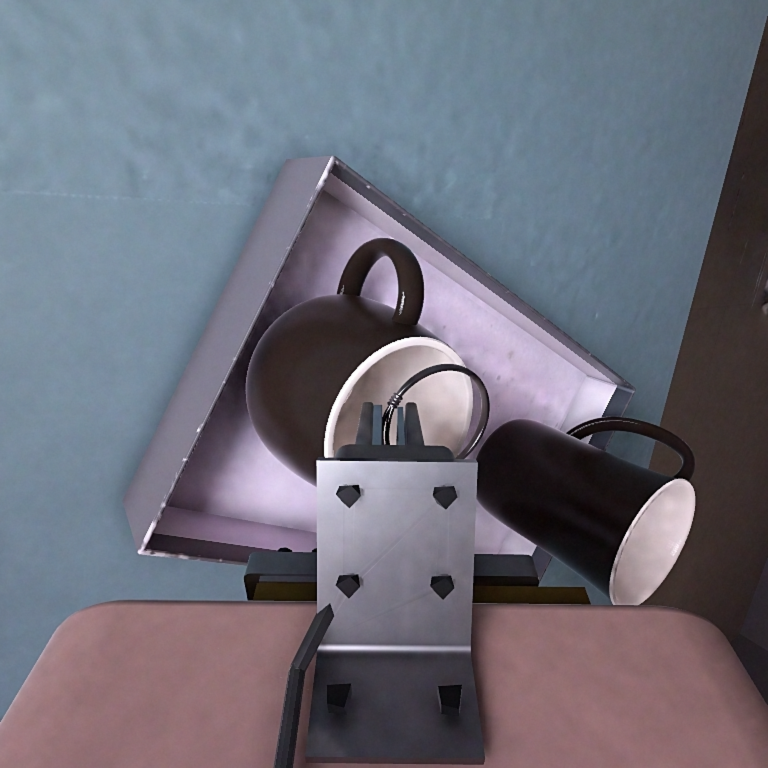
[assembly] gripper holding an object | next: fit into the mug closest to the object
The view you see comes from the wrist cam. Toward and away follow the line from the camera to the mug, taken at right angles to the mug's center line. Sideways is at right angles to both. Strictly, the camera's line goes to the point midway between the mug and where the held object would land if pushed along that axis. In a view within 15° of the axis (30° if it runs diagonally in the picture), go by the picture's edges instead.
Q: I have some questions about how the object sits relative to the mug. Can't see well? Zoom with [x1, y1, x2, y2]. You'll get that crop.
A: [230, 270, 560, 600]
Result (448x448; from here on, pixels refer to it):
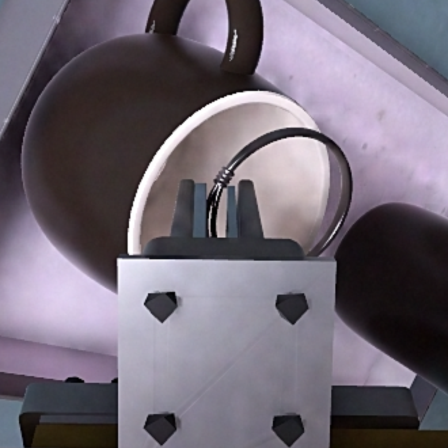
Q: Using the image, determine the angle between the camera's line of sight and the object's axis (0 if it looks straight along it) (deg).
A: 41.7°
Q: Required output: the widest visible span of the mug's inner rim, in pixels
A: 230 px
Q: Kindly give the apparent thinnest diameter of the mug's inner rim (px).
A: 162 px
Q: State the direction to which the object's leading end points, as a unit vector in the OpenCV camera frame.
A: [-0.45, -0.37, 0.82]
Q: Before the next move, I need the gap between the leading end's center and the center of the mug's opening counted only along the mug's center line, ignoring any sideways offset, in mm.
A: 10.4 mm
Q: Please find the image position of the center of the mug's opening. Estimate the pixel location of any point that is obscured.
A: (239, 213)
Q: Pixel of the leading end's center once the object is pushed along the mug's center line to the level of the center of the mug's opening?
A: (251, 192)
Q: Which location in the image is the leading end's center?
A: (275, 205)
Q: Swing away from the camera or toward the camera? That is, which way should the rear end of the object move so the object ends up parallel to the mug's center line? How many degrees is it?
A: Away, 5.7°
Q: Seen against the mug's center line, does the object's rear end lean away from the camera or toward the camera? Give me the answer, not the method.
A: Toward
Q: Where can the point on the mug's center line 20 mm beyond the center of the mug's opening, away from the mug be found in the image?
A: (285, 241)
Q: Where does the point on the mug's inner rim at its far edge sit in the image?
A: (304, 249)
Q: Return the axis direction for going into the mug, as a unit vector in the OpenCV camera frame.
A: [-0.58, -0.30, 0.76]
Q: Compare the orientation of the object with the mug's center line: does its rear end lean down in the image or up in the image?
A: Down
